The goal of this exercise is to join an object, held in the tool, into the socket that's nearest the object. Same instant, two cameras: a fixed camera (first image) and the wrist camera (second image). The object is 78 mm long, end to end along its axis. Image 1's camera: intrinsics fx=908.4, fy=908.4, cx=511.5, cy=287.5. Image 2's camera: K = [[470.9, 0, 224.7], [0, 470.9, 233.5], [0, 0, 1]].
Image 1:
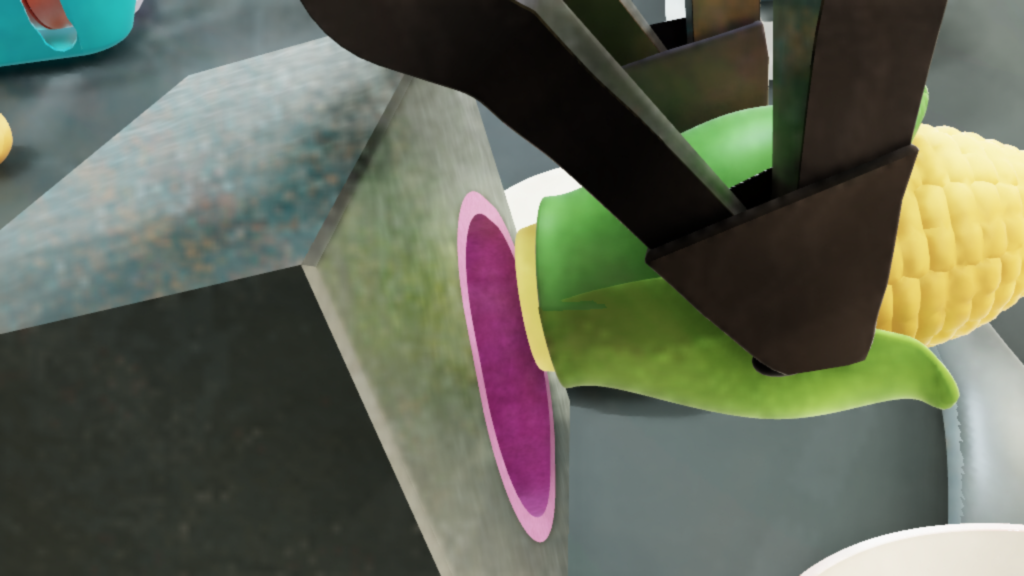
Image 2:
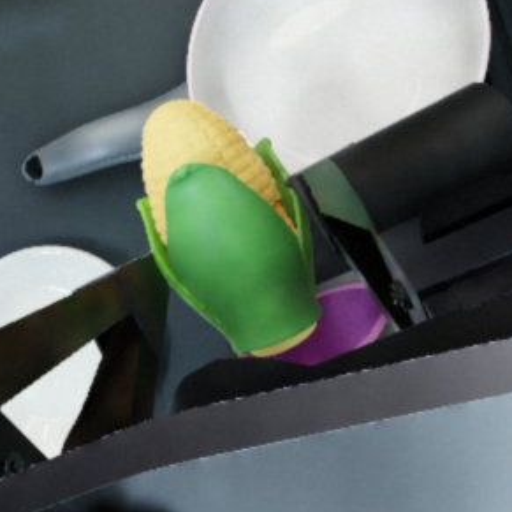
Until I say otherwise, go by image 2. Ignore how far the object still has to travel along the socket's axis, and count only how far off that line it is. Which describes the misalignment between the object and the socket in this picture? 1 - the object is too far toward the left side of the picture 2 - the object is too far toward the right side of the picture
1
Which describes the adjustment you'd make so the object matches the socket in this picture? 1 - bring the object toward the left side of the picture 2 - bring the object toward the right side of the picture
2
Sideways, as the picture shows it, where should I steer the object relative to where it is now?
Further right
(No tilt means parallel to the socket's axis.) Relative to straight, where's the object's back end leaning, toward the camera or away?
It's leaning away from the camera.
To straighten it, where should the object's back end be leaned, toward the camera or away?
It should be leaned toward the camera.
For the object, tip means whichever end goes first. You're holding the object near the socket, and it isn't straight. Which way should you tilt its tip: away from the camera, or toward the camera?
away
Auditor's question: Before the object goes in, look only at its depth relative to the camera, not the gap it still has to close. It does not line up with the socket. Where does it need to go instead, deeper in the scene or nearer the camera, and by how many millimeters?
Deeper in the scene, 3.1 mm
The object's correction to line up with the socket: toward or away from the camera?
Away
